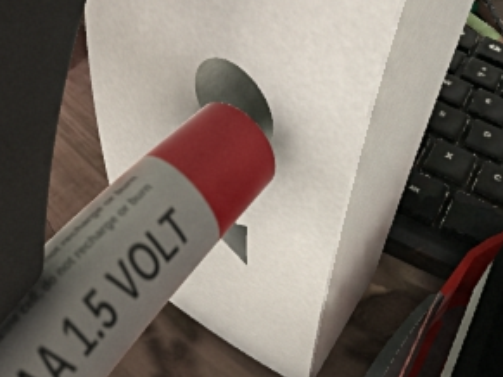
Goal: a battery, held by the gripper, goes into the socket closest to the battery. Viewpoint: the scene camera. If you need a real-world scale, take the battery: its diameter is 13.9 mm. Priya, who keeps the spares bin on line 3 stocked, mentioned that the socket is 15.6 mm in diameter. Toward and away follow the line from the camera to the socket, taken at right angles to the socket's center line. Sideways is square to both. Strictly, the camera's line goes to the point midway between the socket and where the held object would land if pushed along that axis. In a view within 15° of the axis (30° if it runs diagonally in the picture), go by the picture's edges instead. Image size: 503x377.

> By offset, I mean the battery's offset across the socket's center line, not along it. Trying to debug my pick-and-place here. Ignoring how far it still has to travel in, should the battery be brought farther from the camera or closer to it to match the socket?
Farther
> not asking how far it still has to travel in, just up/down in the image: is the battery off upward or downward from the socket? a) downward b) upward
a
